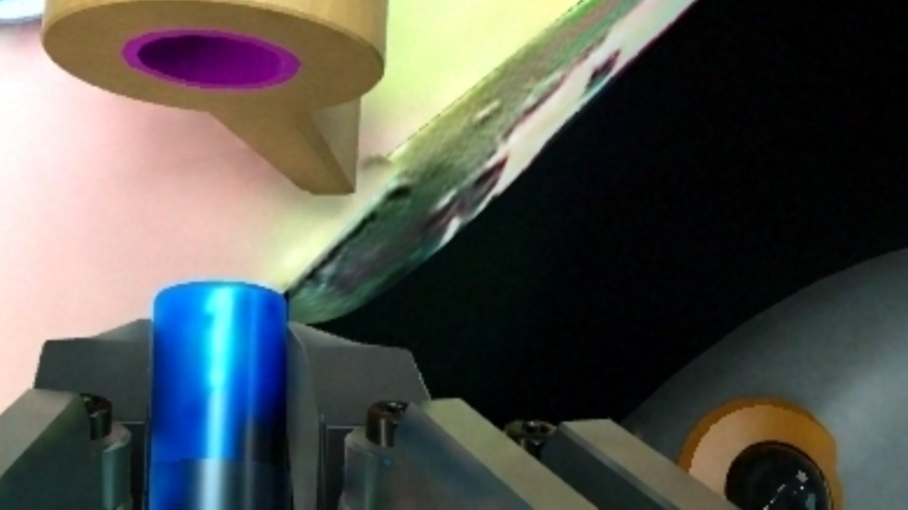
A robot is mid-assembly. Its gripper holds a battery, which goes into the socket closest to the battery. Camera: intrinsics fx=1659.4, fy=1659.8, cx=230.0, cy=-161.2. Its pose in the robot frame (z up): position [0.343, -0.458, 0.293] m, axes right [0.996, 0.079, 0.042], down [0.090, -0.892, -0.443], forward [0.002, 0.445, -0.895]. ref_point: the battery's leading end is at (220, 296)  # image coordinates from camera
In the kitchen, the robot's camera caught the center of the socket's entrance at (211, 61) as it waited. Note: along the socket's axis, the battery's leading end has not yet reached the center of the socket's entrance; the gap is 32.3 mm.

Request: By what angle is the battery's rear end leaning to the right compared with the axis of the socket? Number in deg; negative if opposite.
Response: 4
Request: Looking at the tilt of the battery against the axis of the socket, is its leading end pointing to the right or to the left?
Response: Left
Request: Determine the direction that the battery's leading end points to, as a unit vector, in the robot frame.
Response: [-0.06, 1.00, -0.06]
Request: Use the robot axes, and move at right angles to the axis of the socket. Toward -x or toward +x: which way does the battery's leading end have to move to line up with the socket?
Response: -x
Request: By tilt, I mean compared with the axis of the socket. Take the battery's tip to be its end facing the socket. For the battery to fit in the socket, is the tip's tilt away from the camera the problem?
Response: Yes
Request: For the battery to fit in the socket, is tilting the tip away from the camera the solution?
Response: No
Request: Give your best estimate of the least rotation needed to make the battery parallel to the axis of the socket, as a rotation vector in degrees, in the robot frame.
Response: [3, 0, -4]
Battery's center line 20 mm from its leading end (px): (216, 454)
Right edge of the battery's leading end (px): (287, 298)
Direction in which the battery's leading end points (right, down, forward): [0.02, -0.87, 0.50]
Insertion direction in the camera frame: [0.09, -0.89, 0.45]
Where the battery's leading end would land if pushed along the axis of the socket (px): (241, 65)
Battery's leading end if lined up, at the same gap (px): (188, 292)
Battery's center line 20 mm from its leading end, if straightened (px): (205, 454)
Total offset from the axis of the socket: 4.2 mm
